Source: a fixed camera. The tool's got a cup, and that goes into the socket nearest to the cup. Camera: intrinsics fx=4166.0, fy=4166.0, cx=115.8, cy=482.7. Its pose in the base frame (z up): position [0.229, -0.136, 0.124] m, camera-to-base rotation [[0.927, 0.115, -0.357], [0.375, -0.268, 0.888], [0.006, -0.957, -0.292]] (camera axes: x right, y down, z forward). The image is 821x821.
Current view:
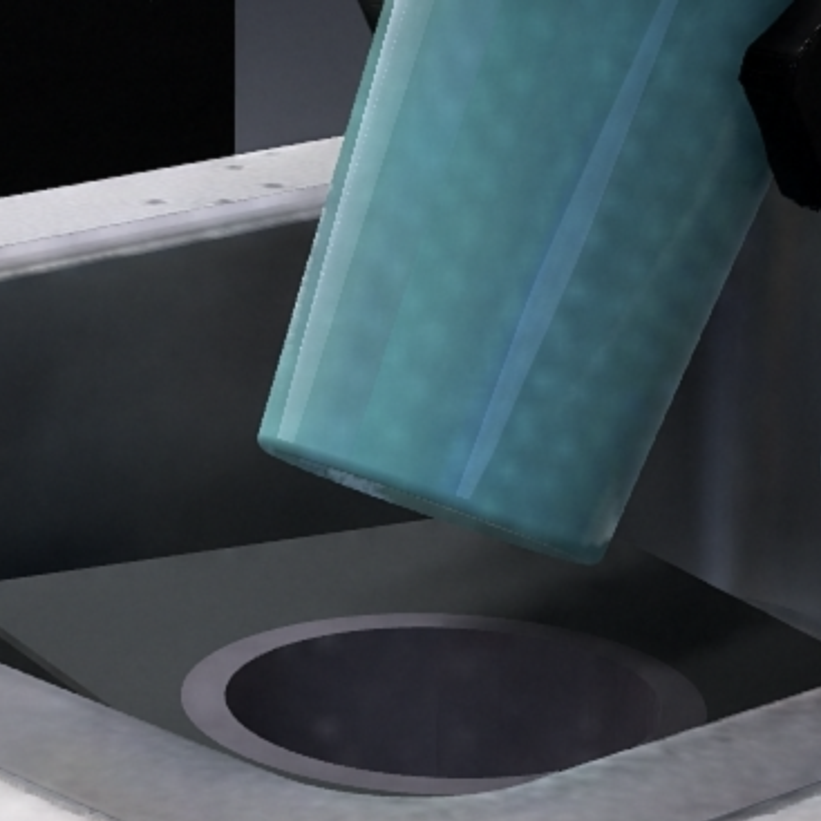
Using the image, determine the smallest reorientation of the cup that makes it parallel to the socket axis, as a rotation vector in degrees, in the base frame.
[24, -12, 0]

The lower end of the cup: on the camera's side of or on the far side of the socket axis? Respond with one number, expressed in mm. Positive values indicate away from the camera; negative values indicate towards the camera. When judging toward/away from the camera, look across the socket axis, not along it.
+6.6

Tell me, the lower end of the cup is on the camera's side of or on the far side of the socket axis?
Far side

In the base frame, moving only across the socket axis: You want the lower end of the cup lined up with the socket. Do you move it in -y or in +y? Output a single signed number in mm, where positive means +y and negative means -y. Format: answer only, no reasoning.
-5.6

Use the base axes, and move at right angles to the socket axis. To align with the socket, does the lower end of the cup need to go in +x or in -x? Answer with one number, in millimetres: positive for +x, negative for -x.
+4.2

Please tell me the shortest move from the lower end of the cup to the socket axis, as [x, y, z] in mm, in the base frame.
[4.2, -5.6, 0.0]

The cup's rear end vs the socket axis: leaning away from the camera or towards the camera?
Away

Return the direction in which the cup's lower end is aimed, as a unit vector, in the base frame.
[-0.19, -0.40, -0.90]

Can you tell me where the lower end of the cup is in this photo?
(425, 507)

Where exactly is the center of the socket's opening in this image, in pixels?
(442, 698)

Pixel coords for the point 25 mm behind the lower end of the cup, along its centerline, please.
(505, 283)

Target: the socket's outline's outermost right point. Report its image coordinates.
(665, 706)

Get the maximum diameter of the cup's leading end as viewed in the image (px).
364

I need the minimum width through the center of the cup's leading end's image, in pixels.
15

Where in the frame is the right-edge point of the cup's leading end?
(600, 569)

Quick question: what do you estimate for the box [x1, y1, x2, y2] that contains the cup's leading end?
[255, 446, 599, 568]

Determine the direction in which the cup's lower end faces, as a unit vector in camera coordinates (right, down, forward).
[-0.34, 0.94, -0.02]

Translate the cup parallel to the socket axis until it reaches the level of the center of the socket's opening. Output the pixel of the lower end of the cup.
(420, 677)

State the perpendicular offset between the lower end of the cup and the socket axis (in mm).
7.0
